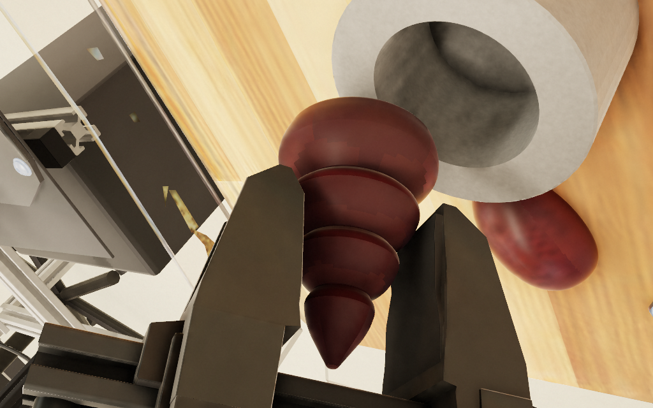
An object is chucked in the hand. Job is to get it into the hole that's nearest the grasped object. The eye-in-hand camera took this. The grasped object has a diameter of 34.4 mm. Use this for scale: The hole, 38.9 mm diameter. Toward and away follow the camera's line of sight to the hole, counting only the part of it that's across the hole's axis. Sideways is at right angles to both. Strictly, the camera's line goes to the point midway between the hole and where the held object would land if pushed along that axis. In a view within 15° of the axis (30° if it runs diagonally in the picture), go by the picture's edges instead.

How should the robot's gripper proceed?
Tilt the object's tail end 24 degrees left, pivoting on its leading end. Move the object 11.6 mm right and 9.0 mm to the near side. Then slide it straight in.
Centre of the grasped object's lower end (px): (361, 136)
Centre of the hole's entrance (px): (451, 100)
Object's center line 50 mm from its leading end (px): (333, 355)
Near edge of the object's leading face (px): (388, 96)
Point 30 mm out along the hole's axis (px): (393, 187)
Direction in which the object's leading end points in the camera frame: [0.13, -0.85, 0.51]
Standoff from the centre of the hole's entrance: 16.3 mm
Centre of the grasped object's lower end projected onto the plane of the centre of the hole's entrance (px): (393, 94)
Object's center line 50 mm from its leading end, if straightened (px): (232, 306)
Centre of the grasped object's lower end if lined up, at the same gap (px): (421, 144)
